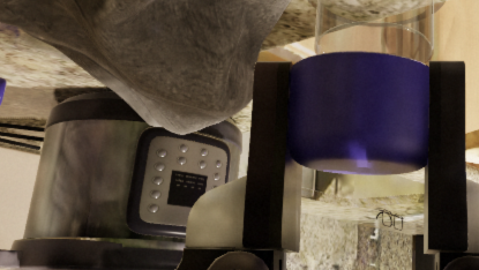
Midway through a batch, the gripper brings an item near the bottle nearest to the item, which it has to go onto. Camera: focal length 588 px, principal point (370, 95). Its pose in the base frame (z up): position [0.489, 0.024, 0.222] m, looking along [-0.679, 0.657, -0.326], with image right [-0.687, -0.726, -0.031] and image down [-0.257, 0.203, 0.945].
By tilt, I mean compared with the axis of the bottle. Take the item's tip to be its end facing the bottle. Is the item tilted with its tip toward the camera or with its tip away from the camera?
It's tilted 4° with its tip toward the camera.
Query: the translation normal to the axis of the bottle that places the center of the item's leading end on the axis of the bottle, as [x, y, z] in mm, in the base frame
[0.4, -3.1, 0.0]
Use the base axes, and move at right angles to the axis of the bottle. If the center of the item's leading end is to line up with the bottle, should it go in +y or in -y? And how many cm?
-y, 0.31 cm
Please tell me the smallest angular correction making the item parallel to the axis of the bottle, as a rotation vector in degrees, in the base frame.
[3, 3, 0]
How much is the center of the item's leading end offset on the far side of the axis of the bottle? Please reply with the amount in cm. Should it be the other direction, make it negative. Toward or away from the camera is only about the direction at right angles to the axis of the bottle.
+0.25
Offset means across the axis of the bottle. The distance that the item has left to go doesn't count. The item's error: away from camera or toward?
Away from the camera.
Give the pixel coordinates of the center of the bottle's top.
(373, 52)
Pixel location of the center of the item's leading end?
(363, 74)
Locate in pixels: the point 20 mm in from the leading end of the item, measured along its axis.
(359, 167)
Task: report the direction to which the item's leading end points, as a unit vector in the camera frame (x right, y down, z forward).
[0.04, -0.97, 0.26]
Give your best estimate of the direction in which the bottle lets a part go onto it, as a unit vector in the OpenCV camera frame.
[0.03, -0.94, 0.33]
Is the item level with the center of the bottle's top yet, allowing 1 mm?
No
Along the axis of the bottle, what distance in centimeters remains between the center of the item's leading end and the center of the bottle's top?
0.42 cm
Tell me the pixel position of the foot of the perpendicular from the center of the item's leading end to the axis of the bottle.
(373, 70)
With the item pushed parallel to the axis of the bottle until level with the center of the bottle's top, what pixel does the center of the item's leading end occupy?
(364, 56)
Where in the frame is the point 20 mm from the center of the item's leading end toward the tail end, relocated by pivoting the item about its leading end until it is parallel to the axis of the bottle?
(360, 166)
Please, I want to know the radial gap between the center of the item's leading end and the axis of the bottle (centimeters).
0.31 cm
